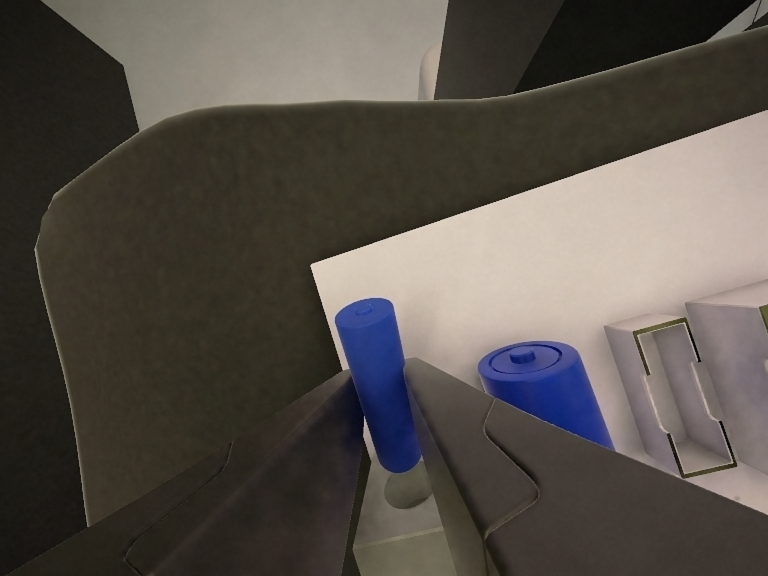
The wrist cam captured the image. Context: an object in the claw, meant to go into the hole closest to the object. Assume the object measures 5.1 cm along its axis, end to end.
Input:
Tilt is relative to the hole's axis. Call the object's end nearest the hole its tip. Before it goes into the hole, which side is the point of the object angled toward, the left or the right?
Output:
It's angled toward the left.
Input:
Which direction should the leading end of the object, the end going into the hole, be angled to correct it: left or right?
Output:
right
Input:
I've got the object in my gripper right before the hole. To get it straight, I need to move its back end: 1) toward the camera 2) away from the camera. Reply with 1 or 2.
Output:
2
